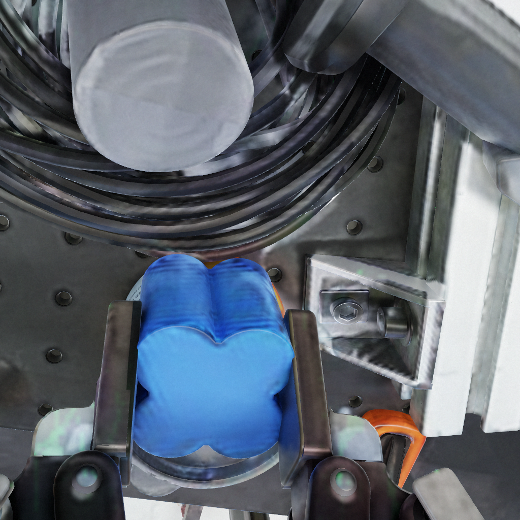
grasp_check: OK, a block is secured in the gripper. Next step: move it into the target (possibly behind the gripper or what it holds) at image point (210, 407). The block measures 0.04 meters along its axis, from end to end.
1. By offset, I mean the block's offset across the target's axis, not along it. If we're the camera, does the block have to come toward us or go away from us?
away from us
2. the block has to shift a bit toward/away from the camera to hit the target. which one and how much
away, 33.7 mm
